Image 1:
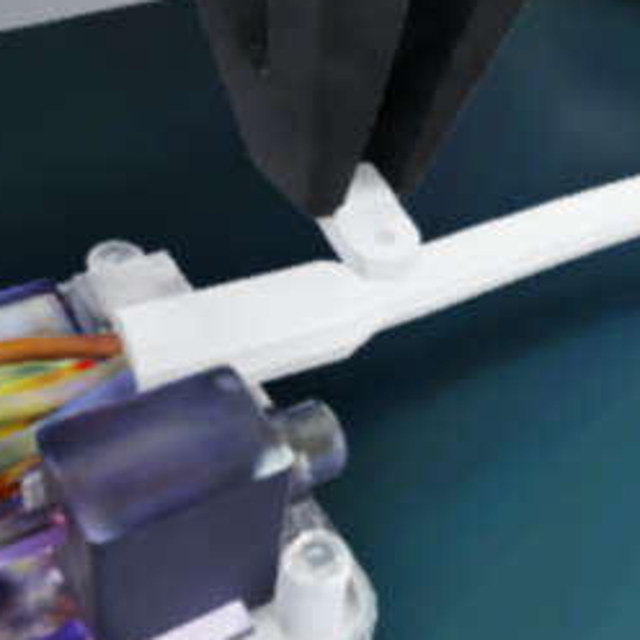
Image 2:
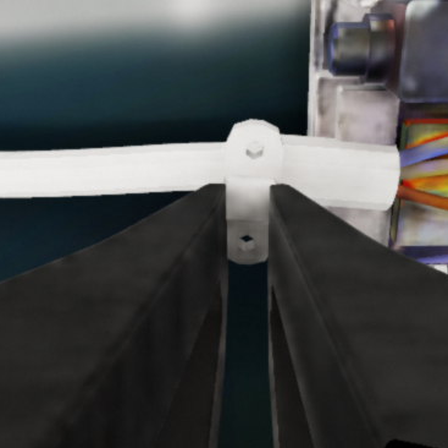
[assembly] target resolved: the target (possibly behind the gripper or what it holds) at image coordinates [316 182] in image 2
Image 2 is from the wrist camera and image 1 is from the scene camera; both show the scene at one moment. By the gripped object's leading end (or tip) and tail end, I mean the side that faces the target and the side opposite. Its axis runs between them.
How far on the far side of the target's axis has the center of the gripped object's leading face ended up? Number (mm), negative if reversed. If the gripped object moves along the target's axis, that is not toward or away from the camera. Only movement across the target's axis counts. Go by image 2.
-4.1

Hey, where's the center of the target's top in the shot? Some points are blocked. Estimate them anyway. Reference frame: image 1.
x=245, y=295

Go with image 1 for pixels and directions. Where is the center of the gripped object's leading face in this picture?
x=350, y=215

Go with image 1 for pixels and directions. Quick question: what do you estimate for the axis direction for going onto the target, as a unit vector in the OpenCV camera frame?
[-0.16, 0.69, 0.71]

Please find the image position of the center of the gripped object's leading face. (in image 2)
x=250, y=190

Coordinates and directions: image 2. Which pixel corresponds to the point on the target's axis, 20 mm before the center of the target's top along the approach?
x=331, y=237

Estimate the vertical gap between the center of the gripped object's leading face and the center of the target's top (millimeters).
10.2 mm

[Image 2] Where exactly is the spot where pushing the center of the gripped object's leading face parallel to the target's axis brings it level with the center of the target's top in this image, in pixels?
x=251, y=167

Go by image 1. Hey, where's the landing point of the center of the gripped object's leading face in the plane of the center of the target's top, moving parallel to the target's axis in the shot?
x=340, y=284
